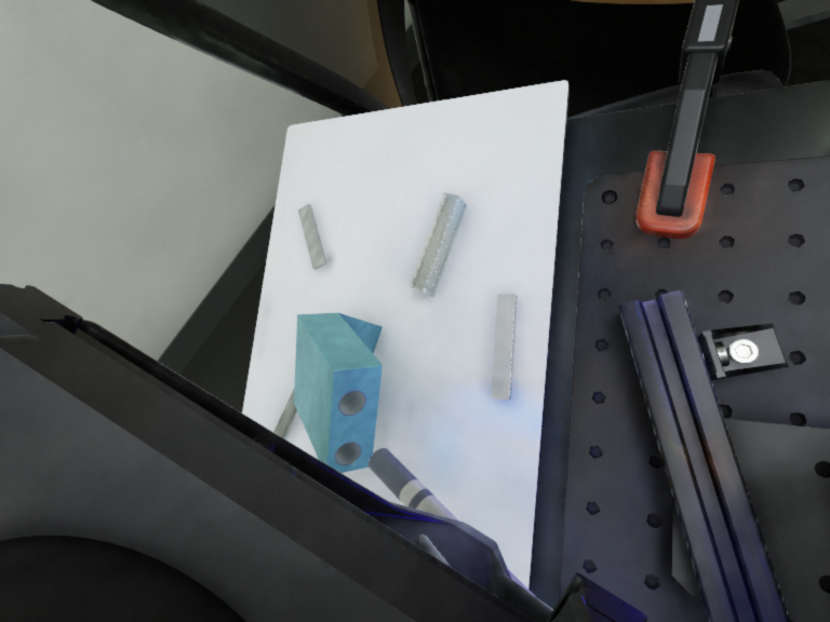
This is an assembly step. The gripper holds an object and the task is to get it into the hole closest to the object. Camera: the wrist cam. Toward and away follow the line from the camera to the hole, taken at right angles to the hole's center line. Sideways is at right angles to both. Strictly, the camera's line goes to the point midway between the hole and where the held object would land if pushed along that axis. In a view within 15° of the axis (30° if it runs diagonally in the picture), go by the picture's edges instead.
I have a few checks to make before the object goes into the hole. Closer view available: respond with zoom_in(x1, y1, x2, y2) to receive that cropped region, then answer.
zoom_in(260, 330, 450, 520)
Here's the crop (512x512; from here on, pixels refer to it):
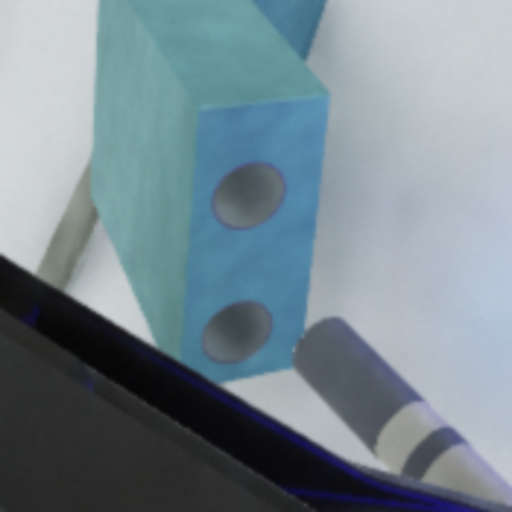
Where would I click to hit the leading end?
x=317, y=342
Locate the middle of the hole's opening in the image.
x=249, y=195
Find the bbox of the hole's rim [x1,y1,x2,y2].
[214, 164, 283, 227]
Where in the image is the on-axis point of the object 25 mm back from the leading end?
x=439, y=468
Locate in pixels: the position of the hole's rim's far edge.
x=264, y=220
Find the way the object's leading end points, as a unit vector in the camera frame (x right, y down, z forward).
[-0.64, -0.41, 0.65]
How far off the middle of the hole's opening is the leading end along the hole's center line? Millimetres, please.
32.7 mm
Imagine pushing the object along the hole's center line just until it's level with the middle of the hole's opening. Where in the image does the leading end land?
x=238, y=214
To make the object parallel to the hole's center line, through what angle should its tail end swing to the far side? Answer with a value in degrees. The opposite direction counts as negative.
-12.6
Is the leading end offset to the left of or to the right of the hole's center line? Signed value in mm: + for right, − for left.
-2.8
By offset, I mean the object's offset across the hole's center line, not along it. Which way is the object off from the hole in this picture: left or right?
left
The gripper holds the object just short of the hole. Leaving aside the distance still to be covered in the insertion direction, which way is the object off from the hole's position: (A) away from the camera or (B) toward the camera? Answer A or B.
A
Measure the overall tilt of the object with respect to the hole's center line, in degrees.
16.2°
